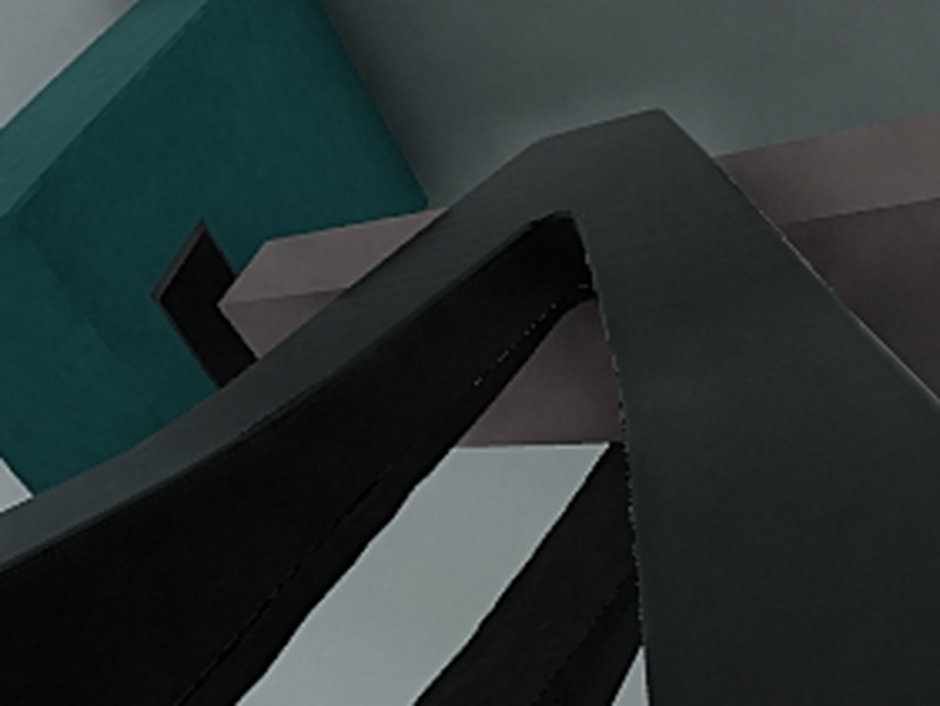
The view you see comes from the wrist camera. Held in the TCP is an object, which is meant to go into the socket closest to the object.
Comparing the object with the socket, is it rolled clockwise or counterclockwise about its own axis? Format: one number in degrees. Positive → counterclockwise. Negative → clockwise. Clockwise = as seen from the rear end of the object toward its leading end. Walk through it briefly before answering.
Across its leading end, its midline runs from (241,271) to (349,415)
Matched to the socket, that would run from (243,269) to (348,418)
So it's rolled about 2° counterclockwise
So: +2
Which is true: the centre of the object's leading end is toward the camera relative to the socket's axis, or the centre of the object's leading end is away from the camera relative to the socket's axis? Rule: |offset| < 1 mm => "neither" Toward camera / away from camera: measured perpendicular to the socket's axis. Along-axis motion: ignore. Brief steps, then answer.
Leading end at (297,347), socket at (238,345)
Gap along the axis ≈ 12.1 mm
Pushed straight in, it lands at (201,369)
Its miss has a component of 41.4 px toward the camera
Scale that way ≈ 5.68 px/mm
Offset = 41.4 / 5.68 = 7.3 mm
So: toward
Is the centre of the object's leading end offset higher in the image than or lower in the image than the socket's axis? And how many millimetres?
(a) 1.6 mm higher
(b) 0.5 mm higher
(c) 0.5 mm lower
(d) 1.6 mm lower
d
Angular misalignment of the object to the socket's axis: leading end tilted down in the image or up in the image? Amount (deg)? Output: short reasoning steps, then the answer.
Leading end at (297,347)
50 mm back along its center line: (804,293)
If it were straight, that would be at (817,211)
The difference has a component of 68.5 px down in the image
At about 13.28 px/mm, that's 68.5 / 13.28 = 5.2 mm
Its rear end leans asin(5.2 / 50) = 6° that way, so its leading end points up in the image
So: up, 6 degrees
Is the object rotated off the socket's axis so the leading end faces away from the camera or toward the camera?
away
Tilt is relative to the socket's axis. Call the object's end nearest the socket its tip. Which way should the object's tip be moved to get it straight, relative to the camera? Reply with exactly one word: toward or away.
toward
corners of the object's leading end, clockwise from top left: (265,240), (369,383), (329,448), (216,304)
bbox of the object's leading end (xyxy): [216, 240, 369, 448]
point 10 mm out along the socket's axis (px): (314,326)
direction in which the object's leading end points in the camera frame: [-0.78, 0.17, 0.61]
